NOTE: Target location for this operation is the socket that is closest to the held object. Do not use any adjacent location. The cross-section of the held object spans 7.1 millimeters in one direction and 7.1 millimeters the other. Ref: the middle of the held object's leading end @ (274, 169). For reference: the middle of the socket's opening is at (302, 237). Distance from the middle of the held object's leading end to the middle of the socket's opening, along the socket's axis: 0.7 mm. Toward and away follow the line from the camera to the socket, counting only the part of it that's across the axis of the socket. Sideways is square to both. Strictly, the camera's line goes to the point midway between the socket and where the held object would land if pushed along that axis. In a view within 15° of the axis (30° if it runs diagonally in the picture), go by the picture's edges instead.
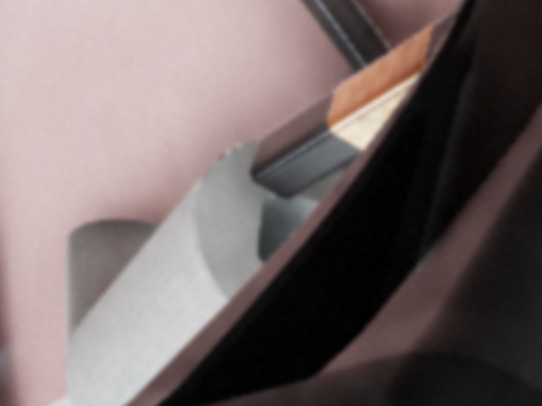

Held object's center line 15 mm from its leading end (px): (340, 127)
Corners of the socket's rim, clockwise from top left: (265, 184), (346, 211), (339, 291), (254, 265)
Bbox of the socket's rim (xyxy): [254, 184, 346, 291]
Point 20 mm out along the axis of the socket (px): (377, 161)
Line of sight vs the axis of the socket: 37°
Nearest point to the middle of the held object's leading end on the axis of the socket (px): (304, 235)
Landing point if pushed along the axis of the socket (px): (272, 171)
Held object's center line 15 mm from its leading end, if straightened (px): (327, 109)

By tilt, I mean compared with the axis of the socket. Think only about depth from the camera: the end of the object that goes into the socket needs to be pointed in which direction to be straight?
Toward the camera

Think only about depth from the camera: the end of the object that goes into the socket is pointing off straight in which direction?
Away from the camera

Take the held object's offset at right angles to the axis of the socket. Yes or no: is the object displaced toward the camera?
No

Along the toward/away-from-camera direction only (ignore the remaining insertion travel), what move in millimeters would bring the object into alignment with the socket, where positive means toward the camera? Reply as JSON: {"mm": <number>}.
{"mm": 4}

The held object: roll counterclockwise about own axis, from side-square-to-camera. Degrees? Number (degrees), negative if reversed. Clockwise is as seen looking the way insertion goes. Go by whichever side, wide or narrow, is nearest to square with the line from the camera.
35

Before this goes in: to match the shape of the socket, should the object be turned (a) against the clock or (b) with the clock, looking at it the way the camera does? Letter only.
a

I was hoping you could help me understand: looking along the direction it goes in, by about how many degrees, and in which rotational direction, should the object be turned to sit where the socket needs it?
6° counterclockwise

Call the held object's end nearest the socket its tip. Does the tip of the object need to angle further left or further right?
Further right
